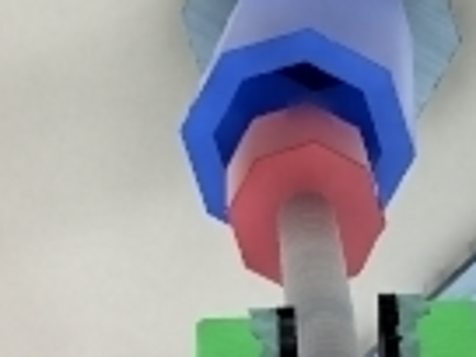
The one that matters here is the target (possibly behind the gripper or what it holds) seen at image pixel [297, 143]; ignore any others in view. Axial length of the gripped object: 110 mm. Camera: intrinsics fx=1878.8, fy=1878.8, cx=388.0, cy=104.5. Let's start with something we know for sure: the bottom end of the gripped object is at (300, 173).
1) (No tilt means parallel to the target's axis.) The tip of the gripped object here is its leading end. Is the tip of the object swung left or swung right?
It's swung left.
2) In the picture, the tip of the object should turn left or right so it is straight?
right
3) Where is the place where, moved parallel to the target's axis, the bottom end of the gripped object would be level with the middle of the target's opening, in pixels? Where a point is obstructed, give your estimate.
(304, 153)
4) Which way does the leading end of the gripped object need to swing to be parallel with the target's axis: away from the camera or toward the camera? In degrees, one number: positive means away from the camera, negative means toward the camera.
-2
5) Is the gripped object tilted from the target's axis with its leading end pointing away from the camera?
yes
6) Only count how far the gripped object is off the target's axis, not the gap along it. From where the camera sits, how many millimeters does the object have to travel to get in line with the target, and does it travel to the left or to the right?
1.1 mm, to the left
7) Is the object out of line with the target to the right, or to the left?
right
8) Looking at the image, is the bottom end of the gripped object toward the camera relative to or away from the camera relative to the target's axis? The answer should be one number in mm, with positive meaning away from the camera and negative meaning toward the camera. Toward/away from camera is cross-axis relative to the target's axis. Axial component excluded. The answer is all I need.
1.2
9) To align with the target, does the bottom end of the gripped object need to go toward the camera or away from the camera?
toward
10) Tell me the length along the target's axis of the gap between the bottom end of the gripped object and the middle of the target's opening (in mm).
10.0 mm
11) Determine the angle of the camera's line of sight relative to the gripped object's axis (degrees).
15°
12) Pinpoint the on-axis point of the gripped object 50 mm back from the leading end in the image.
(317, 296)
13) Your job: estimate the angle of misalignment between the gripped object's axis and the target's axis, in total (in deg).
5°
